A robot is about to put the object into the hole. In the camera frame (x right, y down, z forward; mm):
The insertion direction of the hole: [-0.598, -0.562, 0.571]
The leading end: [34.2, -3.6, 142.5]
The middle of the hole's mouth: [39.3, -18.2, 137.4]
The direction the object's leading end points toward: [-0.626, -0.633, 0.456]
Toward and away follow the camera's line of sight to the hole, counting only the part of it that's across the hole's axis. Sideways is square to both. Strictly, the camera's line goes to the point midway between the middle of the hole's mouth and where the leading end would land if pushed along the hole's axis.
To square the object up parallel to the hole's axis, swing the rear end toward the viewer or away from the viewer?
toward

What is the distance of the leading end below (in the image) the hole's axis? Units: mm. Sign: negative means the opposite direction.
16

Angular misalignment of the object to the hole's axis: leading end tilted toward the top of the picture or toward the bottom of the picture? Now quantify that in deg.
up, 4°

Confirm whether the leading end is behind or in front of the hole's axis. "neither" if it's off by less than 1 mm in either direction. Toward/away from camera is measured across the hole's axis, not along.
behind
